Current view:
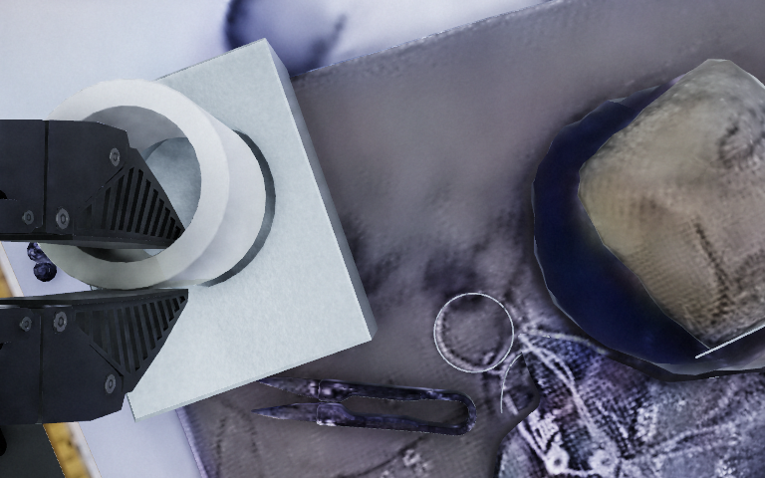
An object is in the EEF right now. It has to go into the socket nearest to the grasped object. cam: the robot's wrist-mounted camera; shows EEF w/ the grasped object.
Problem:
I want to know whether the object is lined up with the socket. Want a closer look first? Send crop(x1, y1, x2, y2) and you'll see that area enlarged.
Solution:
crop(40, 30, 400, 390)
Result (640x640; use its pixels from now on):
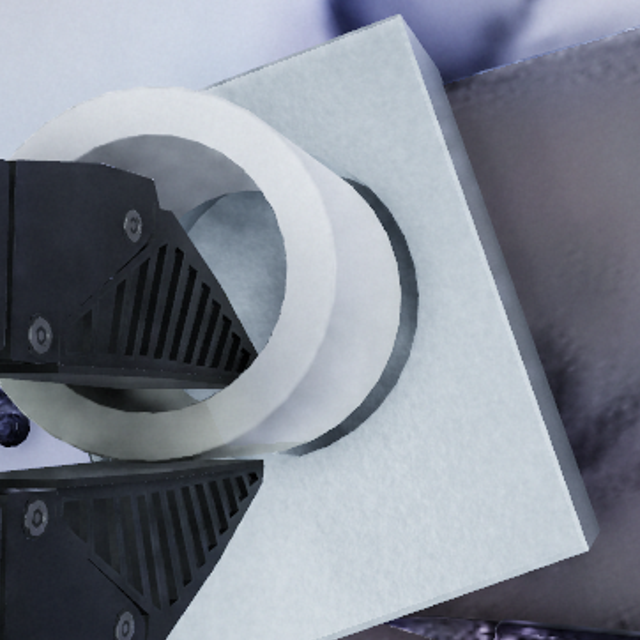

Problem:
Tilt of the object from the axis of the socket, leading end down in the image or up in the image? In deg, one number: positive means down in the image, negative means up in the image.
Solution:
1

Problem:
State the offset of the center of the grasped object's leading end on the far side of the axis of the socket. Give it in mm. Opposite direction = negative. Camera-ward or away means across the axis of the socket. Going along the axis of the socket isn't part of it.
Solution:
0

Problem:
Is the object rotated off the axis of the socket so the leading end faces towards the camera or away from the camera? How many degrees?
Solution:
0°
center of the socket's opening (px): (263,303)
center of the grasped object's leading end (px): (250,301)
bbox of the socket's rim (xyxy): [111, 148, 417, 460]
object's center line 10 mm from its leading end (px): (231,296)
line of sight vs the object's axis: 22°
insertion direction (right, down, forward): [0.06, 0.03, 1.00]
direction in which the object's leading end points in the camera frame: [0.05, 0.04, 1.00]
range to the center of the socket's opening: 25.2 cm
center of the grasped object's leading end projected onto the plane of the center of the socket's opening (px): (263,304)
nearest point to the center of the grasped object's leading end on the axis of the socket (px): (250,300)
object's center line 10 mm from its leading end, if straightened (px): (231,296)
